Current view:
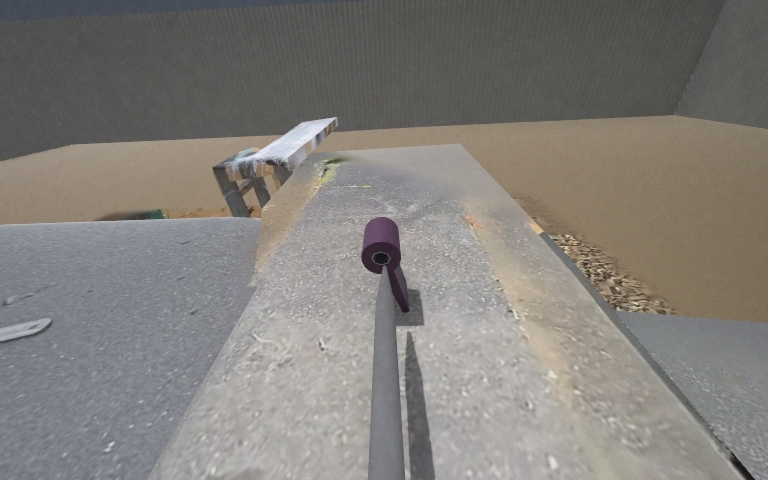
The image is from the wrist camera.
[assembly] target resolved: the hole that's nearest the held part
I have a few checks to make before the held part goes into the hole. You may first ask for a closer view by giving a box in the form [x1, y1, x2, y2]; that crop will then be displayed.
[320, 230, 420, 330]
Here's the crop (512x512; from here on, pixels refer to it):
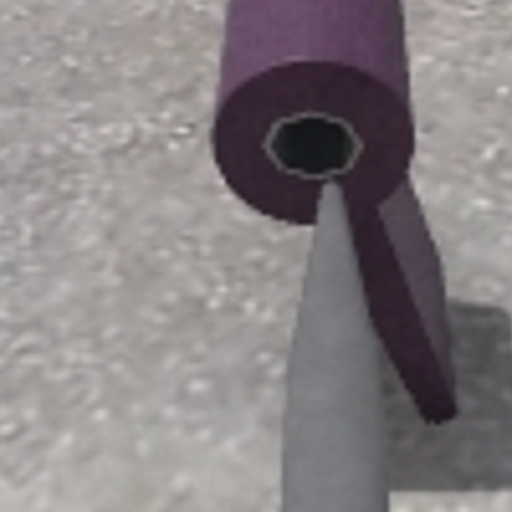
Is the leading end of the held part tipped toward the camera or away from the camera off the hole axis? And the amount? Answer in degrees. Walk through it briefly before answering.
If it were straight, the held part would be seen about 36° from end-on
It's seen about 37° from end-on
Its rear end leans 37 - 36 = 1° away from the camera, so its leading end points toward the camera
Final answer: Toward, 1°
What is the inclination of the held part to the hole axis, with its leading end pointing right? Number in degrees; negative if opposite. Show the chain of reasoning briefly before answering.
Leading end at [331, 190]
30 mm back along its center line: [332, 410]
If it were straight, that would be at [332, 408]
The difference has a component of 0.2 px left
At about 12.25 px/mm, that's 0.2 / 12.25 = 0.0 mm
Its rear end leans asin(0.0 / 30) = 0° that way
Final answer: 0
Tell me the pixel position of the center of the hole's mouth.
[313, 145]
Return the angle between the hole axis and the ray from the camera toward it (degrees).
34°
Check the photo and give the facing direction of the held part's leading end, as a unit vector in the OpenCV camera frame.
[0.00, -0.52, 0.86]
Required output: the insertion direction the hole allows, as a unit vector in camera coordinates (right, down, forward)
[0.00, -0.51, 0.86]
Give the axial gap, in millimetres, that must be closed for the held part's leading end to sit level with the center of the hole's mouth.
5.2 mm
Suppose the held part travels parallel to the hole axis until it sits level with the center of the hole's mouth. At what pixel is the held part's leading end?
[331, 159]
